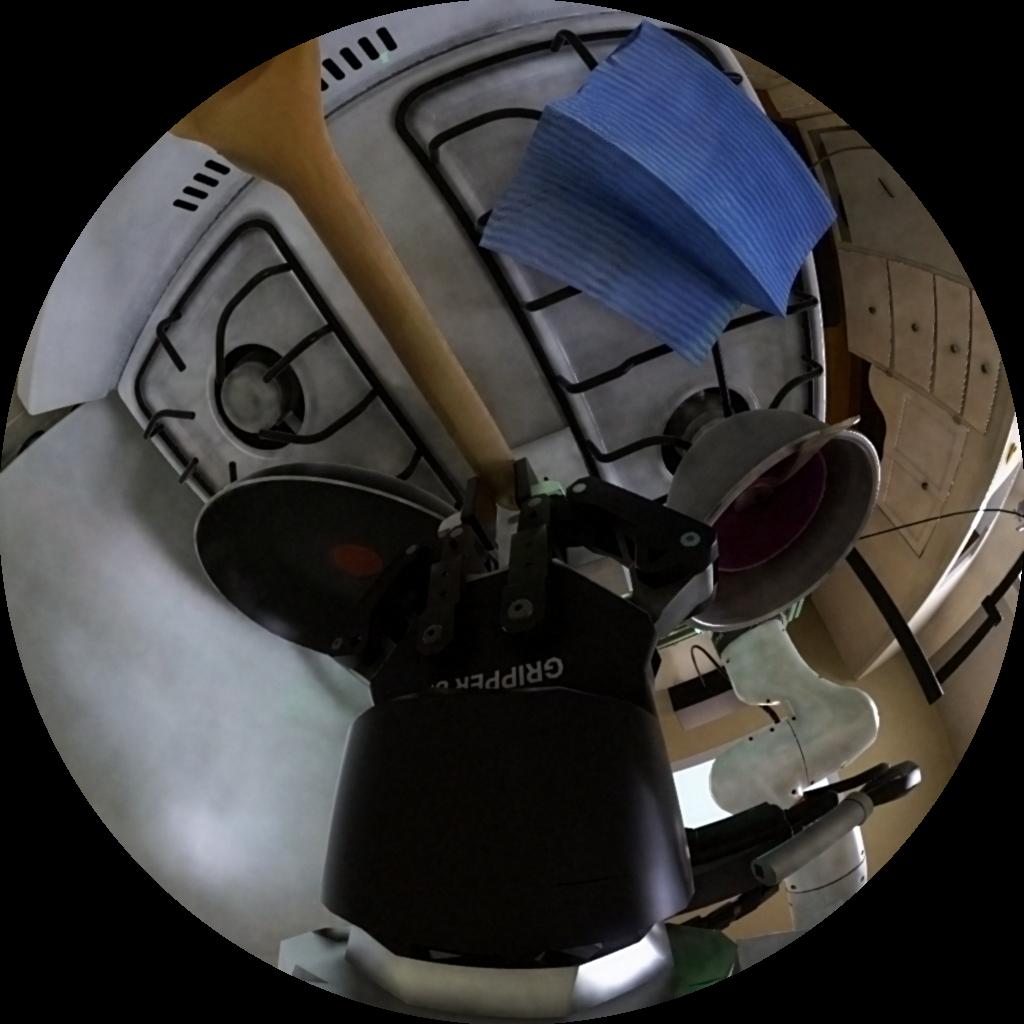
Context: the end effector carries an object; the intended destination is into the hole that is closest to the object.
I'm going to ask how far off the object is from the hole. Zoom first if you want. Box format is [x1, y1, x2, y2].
[430, 390, 610, 570]
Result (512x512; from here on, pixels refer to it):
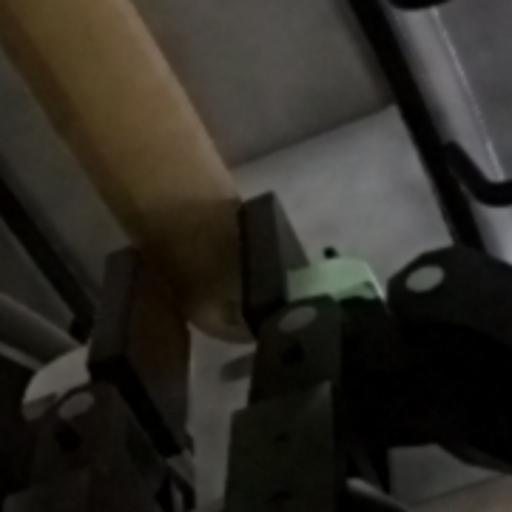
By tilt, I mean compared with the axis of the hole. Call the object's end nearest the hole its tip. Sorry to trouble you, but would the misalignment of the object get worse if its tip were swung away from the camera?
Yes
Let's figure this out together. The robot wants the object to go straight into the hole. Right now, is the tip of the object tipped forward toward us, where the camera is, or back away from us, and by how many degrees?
Back away from us, 10 degrees.
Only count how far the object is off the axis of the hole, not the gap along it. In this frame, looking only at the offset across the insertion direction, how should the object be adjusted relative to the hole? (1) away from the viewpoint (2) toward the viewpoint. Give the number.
1
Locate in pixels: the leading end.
(252, 331)
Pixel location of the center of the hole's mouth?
(269, 357)
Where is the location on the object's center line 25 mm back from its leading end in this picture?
(199, 247)
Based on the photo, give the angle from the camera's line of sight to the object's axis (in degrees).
43
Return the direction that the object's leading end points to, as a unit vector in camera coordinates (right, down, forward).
[0.38, 0.57, 0.73]
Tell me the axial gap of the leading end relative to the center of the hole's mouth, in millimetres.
8.8
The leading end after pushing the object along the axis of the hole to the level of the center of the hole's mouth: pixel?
(270, 363)
